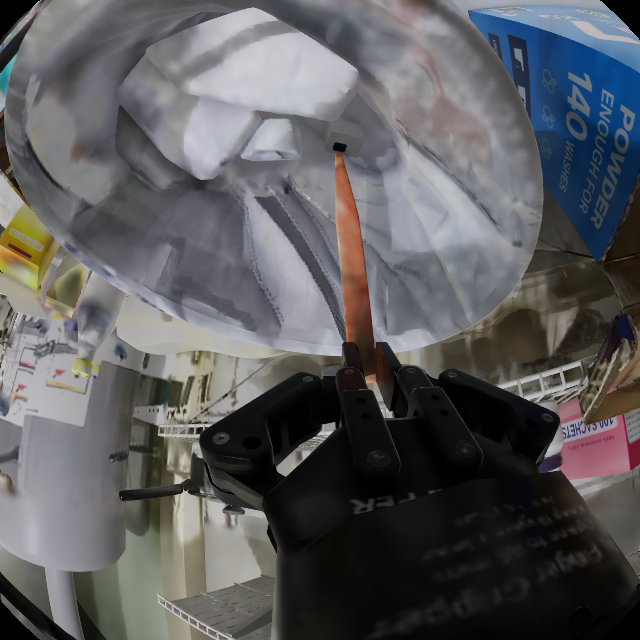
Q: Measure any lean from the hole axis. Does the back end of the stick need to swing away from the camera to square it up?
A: No
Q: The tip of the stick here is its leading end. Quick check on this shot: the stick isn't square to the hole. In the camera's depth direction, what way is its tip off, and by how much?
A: Toward the camera, 7.2°
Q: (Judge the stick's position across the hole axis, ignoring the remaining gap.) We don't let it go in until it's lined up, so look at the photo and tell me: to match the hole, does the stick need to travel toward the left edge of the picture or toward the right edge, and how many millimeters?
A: Toward the right edge, 2.4 mm
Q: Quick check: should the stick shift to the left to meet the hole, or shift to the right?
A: It should shift to the right.
